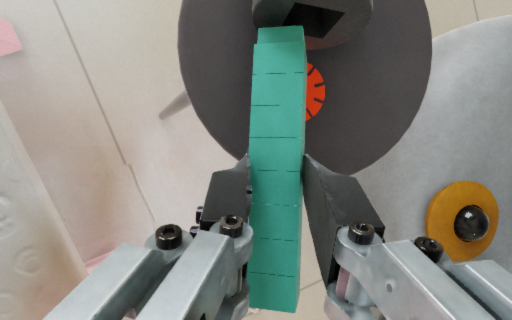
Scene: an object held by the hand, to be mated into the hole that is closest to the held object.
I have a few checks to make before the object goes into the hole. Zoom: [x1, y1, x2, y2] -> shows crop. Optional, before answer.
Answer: [130, 0, 430, 300]
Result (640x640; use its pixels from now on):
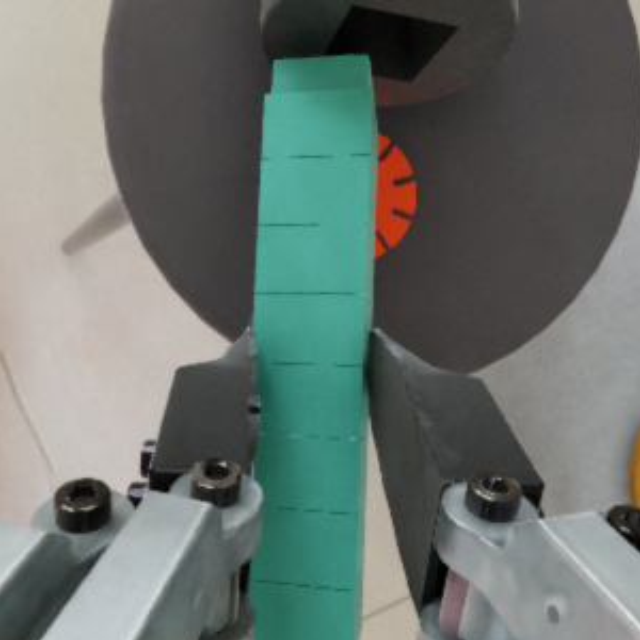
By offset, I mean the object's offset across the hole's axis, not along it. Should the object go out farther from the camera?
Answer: No
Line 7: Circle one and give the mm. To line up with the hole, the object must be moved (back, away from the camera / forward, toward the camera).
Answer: Forward, toward the camera, 3.5 mm
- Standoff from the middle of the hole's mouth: 4.9 mm
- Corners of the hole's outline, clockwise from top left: (352, 4), (460, 26), (410, 82), (317, 65)
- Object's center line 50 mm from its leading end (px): (316, 320)
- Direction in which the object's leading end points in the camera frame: [0.05, -0.99, 0.10]
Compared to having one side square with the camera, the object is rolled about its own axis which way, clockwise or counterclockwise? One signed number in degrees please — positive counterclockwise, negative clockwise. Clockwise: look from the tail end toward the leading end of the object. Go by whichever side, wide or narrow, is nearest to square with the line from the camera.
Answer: 9
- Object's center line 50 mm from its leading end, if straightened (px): (314, 319)
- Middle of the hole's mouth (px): (384, 47)
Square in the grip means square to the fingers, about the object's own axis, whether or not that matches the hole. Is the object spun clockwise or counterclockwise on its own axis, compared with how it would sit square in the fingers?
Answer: Counterclockwise
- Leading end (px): (326, 79)
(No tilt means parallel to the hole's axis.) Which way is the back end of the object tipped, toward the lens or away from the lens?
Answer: Away from the lens
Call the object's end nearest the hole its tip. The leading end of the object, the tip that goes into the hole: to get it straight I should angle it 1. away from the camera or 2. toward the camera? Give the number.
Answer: 1
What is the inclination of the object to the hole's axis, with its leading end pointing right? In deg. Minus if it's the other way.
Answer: 0
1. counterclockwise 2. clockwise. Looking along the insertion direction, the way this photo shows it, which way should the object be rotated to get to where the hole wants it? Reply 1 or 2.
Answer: 2
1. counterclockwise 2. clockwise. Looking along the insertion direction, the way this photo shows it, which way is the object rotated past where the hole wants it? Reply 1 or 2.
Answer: 1
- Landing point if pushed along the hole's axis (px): (327, 57)
